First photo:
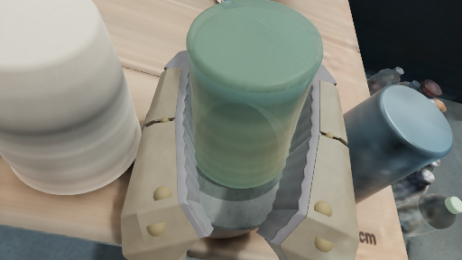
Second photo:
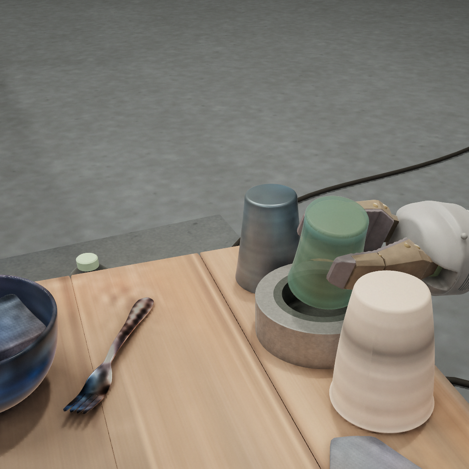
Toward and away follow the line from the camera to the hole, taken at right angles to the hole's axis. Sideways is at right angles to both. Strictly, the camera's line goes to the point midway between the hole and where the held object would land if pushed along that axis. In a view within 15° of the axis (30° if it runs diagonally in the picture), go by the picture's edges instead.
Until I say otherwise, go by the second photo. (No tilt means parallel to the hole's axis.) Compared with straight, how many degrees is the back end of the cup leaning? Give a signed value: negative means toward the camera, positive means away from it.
-12°
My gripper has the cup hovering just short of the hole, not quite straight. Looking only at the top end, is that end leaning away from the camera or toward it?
Toward the camera.
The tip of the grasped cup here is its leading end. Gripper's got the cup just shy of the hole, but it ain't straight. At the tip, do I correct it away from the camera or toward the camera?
Toward
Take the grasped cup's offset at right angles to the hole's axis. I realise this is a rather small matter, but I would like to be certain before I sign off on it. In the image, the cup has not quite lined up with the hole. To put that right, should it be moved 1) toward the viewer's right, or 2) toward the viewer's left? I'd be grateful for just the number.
2
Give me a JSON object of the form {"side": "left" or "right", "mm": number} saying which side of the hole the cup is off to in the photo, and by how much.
{"side": "right", "mm": 2}
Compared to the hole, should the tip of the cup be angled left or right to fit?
Right.
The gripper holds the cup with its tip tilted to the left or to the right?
The tip is tilted to the left.
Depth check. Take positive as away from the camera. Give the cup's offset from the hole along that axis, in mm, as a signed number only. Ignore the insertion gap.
+6
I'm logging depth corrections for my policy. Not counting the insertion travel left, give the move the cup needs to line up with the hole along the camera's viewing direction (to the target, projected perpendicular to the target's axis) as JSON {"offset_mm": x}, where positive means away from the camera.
{"offset_mm": -6}
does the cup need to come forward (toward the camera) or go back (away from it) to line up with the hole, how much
forward, 6 mm
